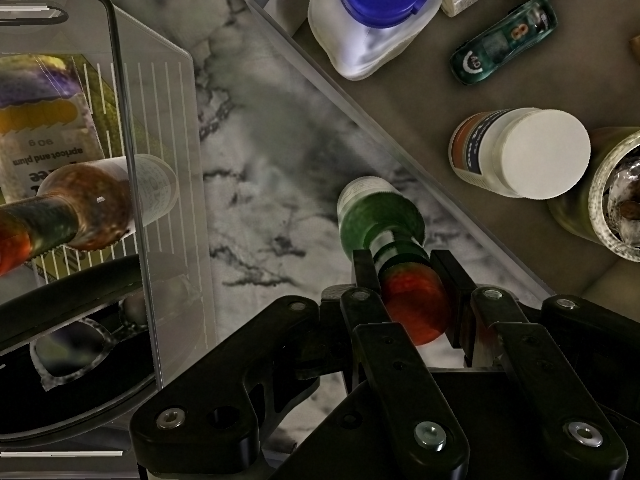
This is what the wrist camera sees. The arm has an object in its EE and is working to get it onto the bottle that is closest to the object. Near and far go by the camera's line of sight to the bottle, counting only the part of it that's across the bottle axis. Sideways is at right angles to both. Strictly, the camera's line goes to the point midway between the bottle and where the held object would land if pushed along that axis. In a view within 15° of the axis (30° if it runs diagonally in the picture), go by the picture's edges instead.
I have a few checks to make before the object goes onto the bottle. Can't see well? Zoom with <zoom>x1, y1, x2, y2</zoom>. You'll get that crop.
<zoom>350, 220, 460, 330</zoom>
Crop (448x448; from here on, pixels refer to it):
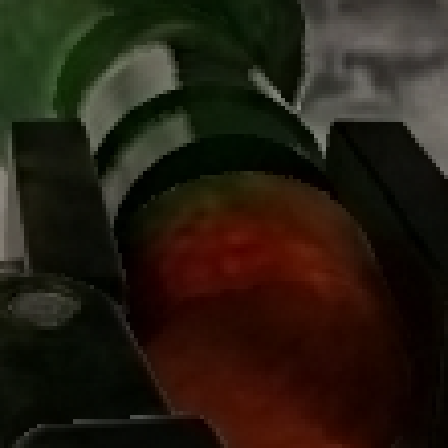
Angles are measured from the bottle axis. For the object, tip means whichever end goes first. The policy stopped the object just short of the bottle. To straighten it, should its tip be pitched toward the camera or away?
Its tip should be pitched away from the camera.
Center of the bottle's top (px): (229, 249)
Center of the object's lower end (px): (230, 293)
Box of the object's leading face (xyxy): [85, 169, 374, 408]
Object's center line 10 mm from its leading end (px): (251, 363)
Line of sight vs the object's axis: 37 deg
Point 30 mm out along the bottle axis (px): (294, 379)
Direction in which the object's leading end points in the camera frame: [-0.01, -0.48, 0.88]
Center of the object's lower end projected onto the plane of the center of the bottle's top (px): (213, 258)
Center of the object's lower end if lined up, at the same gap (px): (247, 285)
